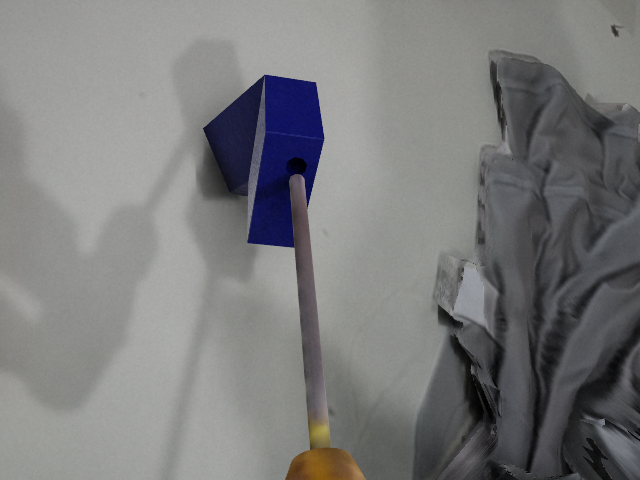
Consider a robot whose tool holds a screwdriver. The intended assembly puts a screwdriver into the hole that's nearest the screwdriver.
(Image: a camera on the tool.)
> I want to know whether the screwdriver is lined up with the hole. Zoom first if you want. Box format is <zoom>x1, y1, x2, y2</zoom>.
<zoom>240, 130, 350, 240</zoom>
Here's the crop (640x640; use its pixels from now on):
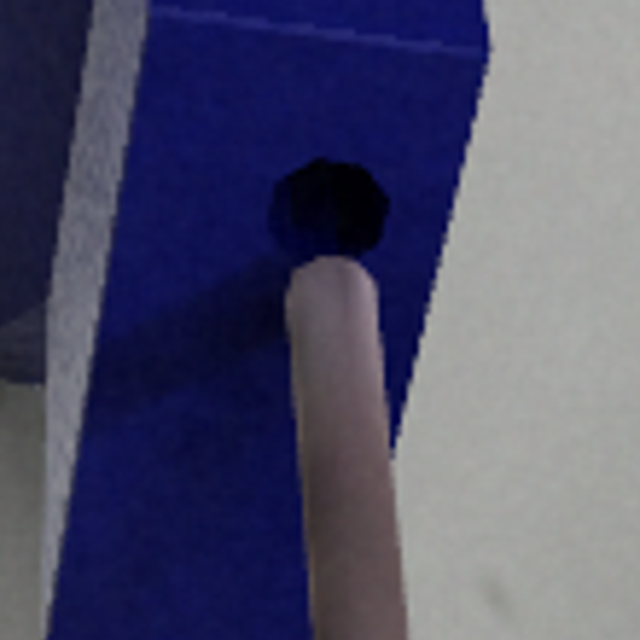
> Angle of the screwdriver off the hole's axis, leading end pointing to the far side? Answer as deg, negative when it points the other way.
-6
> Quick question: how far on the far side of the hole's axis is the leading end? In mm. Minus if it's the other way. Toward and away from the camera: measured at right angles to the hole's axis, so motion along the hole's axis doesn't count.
3
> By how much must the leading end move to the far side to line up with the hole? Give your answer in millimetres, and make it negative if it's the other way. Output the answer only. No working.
-3
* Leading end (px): x=330, y=290
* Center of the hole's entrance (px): x=328, y=213
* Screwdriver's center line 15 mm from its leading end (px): x=346, y=493
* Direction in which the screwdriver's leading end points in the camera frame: [-0.08, -0.75, 0.66]
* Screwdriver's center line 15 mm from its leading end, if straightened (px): x=344, y=470
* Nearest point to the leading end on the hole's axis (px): x=330, y=239
